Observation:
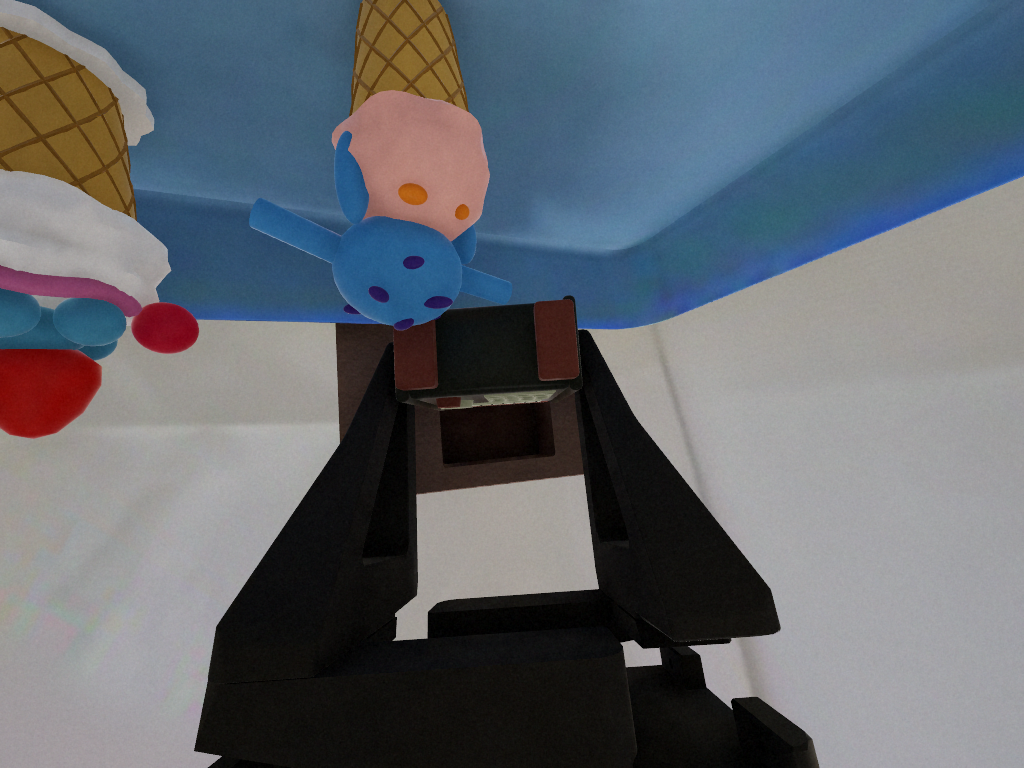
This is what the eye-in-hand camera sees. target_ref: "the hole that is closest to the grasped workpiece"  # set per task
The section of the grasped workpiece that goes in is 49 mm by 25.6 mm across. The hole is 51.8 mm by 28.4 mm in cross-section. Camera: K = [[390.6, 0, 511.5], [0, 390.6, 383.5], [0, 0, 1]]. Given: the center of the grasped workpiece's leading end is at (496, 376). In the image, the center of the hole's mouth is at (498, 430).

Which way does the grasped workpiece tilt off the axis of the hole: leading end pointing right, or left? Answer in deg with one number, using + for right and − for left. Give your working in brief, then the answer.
Leading end at (496, 376)
50 mm back along its center line: (488, 353)
If it were straight, that would be at (520, 347)
The difference has a component of 31.6 px left
At about 3.46 px/mm, that's 31.6 / 3.46 = 9.1 mm
Its rear end leans asin(9.1 / 50) = 10° that way, so its leading end points right
So: 10
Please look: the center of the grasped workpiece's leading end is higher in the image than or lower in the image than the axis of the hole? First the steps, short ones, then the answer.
Leading end at (496, 376), hole at (498, 430)
Gap along the axis ≈ 21.7 mm
Pushed straight in, it lands at (490, 384)
Its miss has a component of 46.4 px up in the image
Scale that way ≈ 2.16 px/mm
Offset = 46.4 / 2.16 = 21.5 mm
So: Higher
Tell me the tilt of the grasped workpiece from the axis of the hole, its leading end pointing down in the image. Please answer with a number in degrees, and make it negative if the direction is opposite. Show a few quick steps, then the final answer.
Leading end at (496, 376)
50 mm back along its center line: (488, 353)
If it were straight, that would be at (520, 347)
The difference has a component of 6.5 px down in the image
At about 3.42 px/mm, that's 6.5 / 3.42 = 1.9 mm
Its rear end leans asin(1.9 / 50) = 2° that way, so its leading end points up in the image
So: -2
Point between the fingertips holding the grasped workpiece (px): (489, 343)
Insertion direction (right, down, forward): [-0.17, 0.15, 0.97]
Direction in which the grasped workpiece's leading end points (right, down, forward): [0.01, 0.11, 0.99]
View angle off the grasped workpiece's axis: 8°
